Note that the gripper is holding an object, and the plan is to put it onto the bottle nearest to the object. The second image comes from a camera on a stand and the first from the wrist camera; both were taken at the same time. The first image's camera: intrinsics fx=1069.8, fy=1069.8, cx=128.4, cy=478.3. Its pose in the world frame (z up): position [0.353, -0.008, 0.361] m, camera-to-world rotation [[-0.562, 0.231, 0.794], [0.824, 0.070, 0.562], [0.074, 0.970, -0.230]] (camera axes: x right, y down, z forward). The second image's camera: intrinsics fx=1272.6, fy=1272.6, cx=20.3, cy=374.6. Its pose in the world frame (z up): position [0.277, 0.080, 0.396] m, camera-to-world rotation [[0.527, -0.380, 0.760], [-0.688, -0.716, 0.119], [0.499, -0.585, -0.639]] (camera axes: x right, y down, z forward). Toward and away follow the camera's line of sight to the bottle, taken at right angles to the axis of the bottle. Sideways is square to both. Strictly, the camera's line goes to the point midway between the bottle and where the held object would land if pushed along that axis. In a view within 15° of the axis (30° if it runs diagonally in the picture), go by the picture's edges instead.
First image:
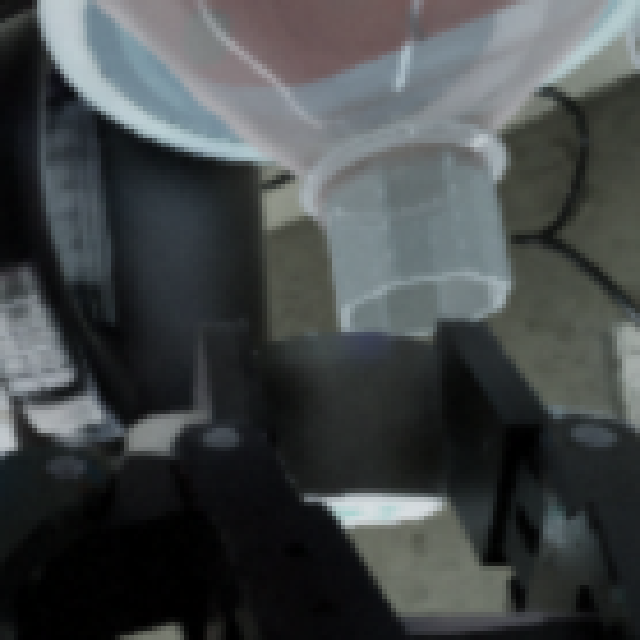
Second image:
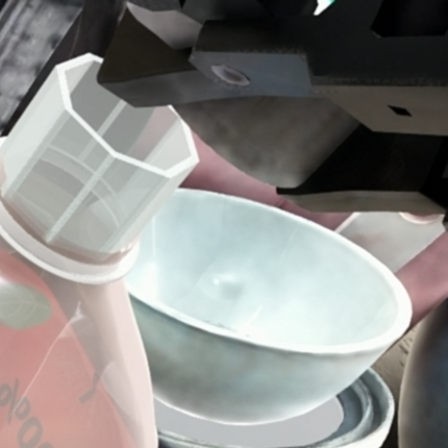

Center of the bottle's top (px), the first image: (422, 308)
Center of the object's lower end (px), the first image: (332, 363)
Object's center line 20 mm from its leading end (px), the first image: (338, 489)
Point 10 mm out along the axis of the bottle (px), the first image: (431, 369)
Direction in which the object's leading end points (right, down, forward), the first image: [0.00, -0.98, 0.20]
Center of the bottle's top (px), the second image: (129, 113)
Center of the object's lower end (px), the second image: (229, 112)
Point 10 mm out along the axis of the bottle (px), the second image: (165, 66)
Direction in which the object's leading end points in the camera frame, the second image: [-0.56, 0.58, 0.59]
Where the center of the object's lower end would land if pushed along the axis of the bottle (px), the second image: (203, 143)
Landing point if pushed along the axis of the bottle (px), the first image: (327, 321)

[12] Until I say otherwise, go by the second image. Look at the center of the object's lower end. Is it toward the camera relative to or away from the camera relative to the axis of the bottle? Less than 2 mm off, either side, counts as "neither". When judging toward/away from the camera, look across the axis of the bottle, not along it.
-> Away

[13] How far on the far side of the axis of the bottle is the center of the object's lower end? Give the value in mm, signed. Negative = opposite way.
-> 8.1

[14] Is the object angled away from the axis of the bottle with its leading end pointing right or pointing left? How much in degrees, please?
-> Left, 3°

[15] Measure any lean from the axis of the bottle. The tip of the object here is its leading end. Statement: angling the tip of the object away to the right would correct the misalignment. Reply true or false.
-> true

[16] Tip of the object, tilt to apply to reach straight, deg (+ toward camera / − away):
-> -3°

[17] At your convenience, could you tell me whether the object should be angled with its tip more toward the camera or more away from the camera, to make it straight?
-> Away

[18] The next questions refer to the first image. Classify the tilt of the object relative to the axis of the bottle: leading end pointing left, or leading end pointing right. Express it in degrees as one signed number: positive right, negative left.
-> 4
